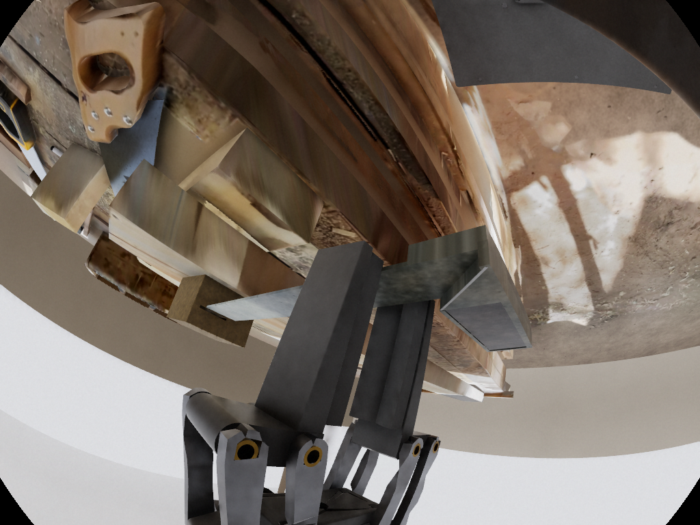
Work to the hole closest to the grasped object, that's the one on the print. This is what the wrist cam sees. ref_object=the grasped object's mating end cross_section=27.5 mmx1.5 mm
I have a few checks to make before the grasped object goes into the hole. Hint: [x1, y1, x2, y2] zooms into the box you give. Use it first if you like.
[170, 250, 330, 410]
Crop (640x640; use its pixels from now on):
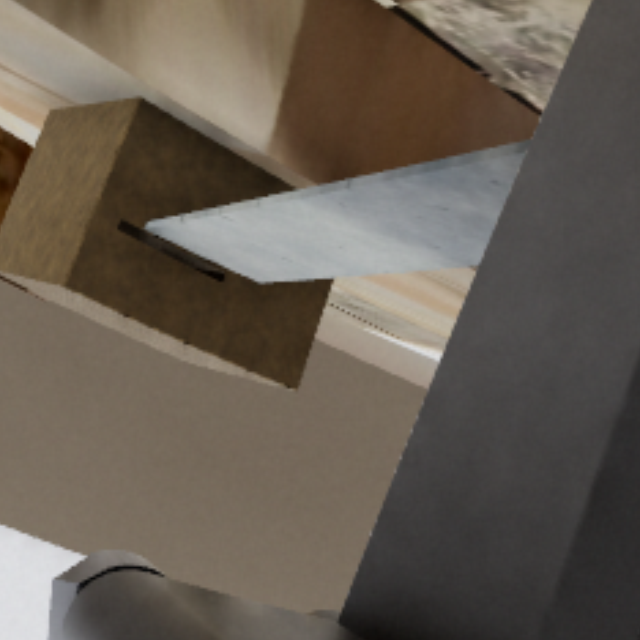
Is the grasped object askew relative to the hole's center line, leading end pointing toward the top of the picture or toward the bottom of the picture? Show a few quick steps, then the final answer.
Leading end at (204, 253)
50 mm back along its center line: (319, 238)
If it were straight, that would be at (345, 268)
The difference has a component of 26.6 px toward the top of the picture
At about 6.04 px/mm, that's 26.6 / 6.04 = 4.4 mm
Its rear end leans asin(4.4 / 50) = 5° that way, so its leading end points toward the bottom of the picture
So: Down
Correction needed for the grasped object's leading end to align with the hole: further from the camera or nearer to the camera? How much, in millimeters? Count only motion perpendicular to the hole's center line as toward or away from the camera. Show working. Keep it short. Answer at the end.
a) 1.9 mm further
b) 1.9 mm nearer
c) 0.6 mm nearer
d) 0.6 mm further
Leading end at (204, 253), hole at (172, 252)
Gap along the axis ≈ 18.0 mm
Pushed straight in, it lands at (165, 249)
Its miss has a component of 7.8 px nearer to the camera
Scale that way ≈ 4.07 px/mm
Offset = 7.8 / 4.07 = 1.9 mm
So: a
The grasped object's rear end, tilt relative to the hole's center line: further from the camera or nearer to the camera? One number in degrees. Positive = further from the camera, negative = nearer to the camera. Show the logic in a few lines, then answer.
Leading end at (204, 253)
50 mm back along its center line: (319, 238)
If it were straight, that would be at (345, 268)
The difference has a component of 26.6 px nearer to the camera
At about 4.9 px/mm, that's 26.6 / 4.9 = 5.4 mm
Its rear end leans asin(5.4 / 50) = 6° that way, so its leading end points further from the camera
So: -6
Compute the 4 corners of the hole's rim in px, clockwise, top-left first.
(121, 218), (226, 272), (222, 282), (117, 229)
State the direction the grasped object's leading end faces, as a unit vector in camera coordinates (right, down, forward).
[-0.75, 0.20, 0.64]
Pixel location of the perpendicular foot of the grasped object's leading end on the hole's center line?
(212, 256)
